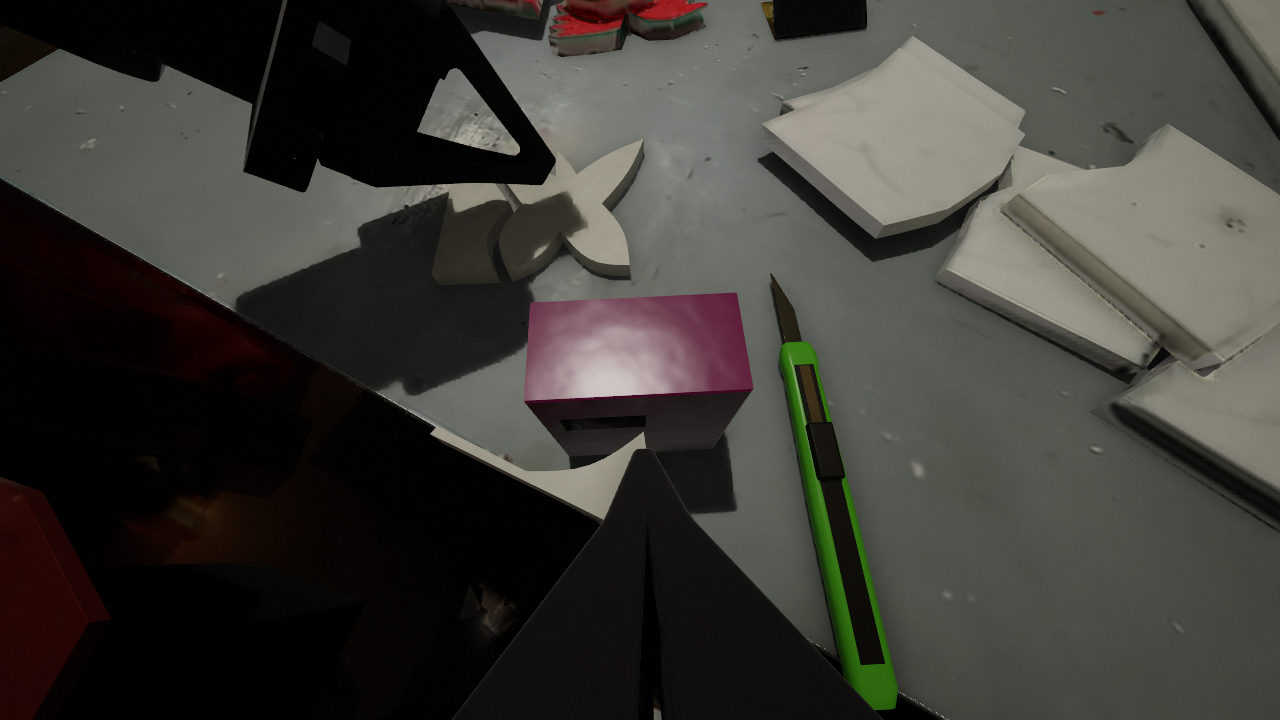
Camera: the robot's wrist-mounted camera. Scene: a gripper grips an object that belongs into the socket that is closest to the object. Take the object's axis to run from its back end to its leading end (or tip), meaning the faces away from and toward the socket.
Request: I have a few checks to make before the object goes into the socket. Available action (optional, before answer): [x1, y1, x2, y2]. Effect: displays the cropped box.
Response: [530, 270, 820, 560]
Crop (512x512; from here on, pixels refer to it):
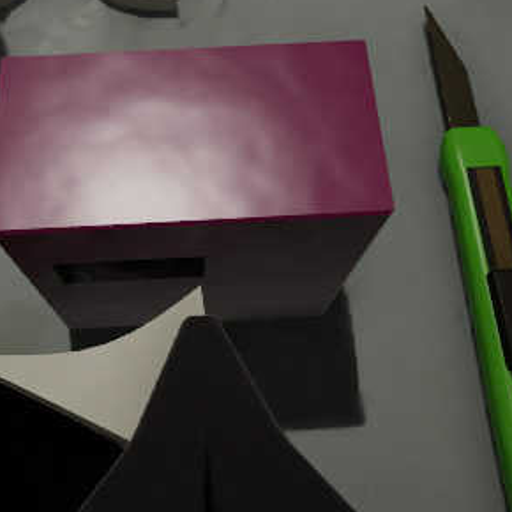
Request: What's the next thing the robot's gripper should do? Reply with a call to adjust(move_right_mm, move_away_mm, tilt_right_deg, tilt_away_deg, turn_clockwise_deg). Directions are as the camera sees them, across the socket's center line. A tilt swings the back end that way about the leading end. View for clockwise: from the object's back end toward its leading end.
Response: adjust(-11.9, 5.1, 28, 4, 1)
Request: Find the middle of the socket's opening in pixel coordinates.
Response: [131, 270]
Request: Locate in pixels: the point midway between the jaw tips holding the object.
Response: [201, 346]
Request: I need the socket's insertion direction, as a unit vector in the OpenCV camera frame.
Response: [-0.05, -0.91, 0.41]
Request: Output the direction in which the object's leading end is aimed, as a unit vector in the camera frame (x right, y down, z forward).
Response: [0.42, -0.80, 0.44]
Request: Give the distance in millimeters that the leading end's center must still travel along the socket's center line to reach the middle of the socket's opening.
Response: 6 mm
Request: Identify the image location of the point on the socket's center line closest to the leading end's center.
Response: [131, 304]
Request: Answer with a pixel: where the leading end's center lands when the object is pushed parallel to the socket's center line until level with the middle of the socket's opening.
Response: [199, 259]
